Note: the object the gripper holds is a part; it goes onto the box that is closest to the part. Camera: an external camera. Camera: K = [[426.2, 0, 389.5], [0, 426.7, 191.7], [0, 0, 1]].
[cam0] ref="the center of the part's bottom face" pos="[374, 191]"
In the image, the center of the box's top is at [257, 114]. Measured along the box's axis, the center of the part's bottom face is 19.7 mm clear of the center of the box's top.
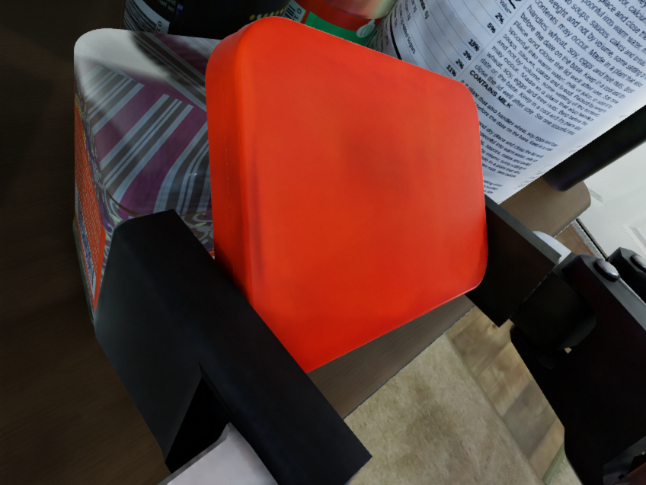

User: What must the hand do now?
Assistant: Tilt the part's upper end 30 degrees left and 10 degrees away from the camera, pivoting on its leading end. Roll it 3 degrees counterclockwise, as seen from its upper end. Move the part 27 mm left and 18 mm away from the camera. Then slide it straight on.

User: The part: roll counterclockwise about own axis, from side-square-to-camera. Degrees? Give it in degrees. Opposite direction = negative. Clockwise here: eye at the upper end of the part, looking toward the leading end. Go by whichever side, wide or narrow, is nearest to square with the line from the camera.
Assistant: -1
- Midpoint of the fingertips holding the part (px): [304, 198]
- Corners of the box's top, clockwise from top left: [63, 26], [335, 49], [401, 180], [118, 230]
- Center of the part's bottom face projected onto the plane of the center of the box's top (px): [328, 237]
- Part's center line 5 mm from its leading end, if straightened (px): [389, 176]
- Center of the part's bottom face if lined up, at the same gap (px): [287, 51]
